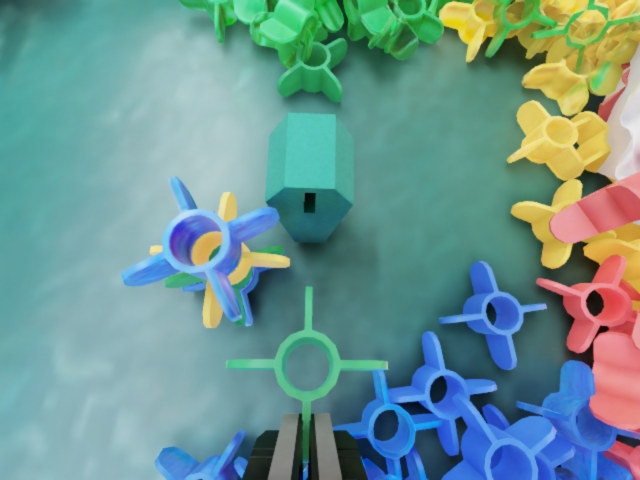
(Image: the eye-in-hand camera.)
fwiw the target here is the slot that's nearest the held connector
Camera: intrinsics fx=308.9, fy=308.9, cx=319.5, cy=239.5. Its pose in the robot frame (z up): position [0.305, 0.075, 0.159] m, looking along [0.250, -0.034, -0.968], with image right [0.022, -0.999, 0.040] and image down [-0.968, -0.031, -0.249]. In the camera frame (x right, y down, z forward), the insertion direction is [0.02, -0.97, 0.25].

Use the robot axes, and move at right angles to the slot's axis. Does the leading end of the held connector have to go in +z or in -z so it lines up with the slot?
+z

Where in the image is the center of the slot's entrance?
(309, 203)

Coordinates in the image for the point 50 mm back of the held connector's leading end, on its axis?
(306, 437)

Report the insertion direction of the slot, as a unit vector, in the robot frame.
[1.00, 0.00, 0.00]

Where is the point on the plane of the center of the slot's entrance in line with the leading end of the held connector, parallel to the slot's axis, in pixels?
(311, 211)

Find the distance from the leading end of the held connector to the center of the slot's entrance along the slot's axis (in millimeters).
32.0 mm

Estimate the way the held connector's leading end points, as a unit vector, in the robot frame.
[0.98, 0.01, -0.18]

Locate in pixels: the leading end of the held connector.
(309, 288)

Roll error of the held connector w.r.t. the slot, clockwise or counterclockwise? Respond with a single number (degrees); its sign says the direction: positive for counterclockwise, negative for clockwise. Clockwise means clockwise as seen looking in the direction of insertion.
+0.2

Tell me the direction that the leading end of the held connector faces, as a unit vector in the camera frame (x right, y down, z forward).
[0.00, -0.91, 0.42]

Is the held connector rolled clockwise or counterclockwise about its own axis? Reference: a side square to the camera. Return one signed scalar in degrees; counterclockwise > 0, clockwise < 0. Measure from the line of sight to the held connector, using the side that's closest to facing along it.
+0.2

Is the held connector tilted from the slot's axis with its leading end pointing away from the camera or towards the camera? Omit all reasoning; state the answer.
Away

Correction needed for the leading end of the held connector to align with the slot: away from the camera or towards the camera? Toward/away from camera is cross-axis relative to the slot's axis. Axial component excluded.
Towards

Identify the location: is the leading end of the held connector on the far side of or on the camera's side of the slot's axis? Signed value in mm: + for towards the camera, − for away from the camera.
-8.9
